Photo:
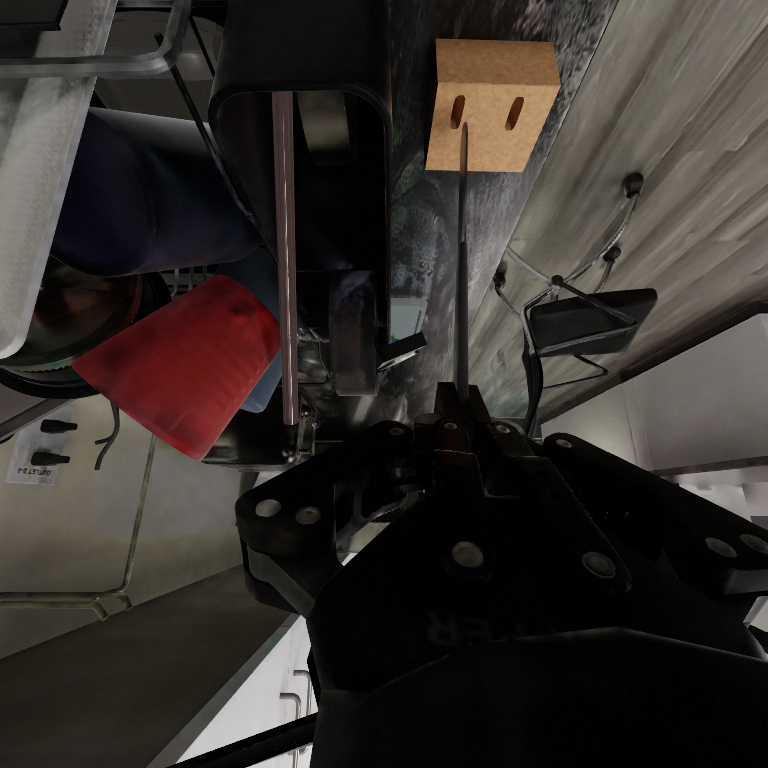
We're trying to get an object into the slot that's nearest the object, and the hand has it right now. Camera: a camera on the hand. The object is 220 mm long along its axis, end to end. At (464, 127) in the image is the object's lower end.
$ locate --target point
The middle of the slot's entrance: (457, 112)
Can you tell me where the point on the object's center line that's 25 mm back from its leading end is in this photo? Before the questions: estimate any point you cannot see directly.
(463, 152)
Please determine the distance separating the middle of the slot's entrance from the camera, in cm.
30.2 cm
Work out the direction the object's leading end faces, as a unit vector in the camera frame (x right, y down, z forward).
[0.10, -0.90, 0.43]
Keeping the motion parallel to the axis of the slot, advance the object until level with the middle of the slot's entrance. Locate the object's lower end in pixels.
(463, 114)
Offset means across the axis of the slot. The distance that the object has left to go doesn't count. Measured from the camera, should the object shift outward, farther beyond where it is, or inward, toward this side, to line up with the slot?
Inward
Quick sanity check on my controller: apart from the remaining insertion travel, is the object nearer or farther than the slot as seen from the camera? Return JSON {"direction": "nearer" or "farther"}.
{"direction": "farther"}
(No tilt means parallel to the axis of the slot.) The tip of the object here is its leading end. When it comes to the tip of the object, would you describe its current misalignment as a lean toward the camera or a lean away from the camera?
Away
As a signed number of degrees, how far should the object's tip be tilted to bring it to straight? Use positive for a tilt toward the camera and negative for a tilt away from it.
+8.9°
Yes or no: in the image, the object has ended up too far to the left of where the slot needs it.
No
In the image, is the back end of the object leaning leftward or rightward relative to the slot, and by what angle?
Leftward, 3.1°
